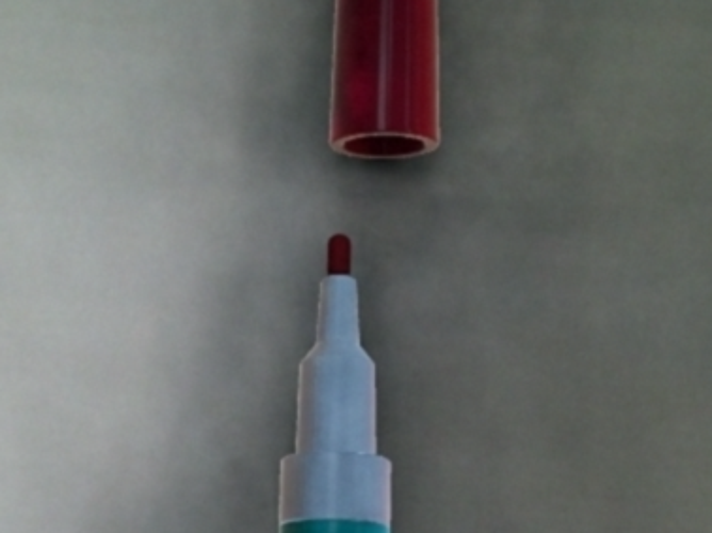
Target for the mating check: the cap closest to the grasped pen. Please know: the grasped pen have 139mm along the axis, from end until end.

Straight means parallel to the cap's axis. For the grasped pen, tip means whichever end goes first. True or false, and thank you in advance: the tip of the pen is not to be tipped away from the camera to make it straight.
True
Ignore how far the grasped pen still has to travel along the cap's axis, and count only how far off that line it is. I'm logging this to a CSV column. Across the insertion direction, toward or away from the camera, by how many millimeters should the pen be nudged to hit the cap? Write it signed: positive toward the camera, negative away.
-6
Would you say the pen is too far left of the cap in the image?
Yes
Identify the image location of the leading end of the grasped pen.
(339, 234)
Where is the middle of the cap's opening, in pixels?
(384, 146)
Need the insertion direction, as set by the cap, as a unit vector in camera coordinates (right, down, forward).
[0.01, -1.00, -0.07]
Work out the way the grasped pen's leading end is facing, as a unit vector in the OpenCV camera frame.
[0.02, -0.99, 0.14]
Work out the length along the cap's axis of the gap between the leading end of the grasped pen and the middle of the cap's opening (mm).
14 mm
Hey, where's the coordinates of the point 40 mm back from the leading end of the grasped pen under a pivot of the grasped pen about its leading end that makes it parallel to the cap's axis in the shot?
(335, 502)
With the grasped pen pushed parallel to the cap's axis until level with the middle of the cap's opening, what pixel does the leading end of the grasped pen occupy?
(340, 136)
